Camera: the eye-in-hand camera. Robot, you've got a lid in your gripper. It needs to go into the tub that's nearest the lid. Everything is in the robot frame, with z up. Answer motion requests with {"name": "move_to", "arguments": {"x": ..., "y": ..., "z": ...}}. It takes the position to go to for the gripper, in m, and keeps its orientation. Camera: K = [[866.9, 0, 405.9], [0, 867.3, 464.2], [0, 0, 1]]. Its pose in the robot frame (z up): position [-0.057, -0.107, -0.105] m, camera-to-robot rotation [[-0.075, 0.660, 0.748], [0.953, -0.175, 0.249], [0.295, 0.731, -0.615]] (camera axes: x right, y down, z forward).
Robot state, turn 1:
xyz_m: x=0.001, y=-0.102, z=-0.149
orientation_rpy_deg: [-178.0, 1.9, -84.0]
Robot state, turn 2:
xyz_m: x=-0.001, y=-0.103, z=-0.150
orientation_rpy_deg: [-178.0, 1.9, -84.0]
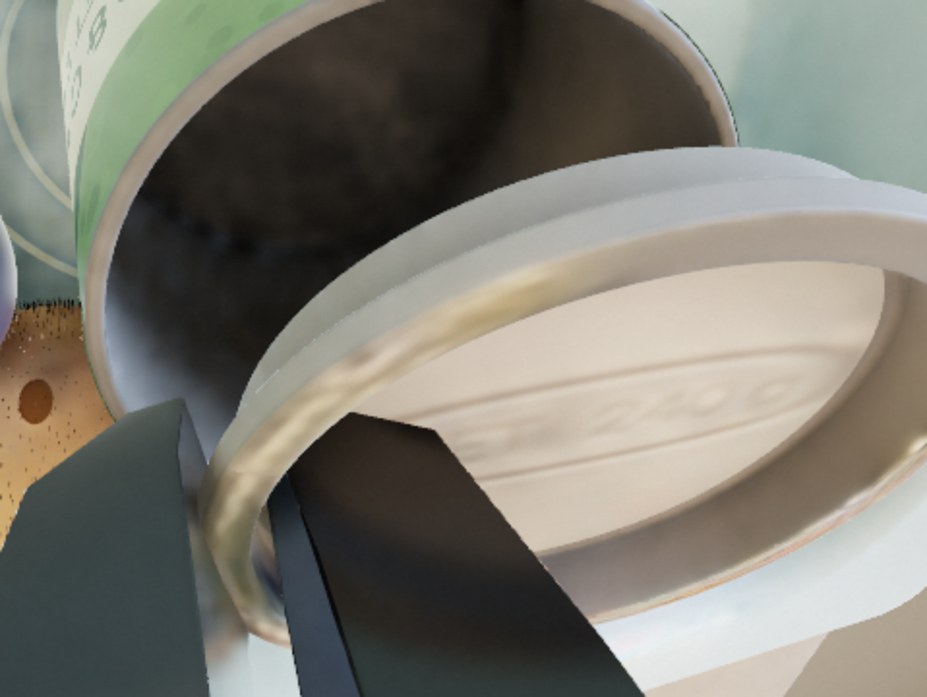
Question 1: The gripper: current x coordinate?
-0.001 m
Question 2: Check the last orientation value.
[-178.0, 1.9, -84.0]
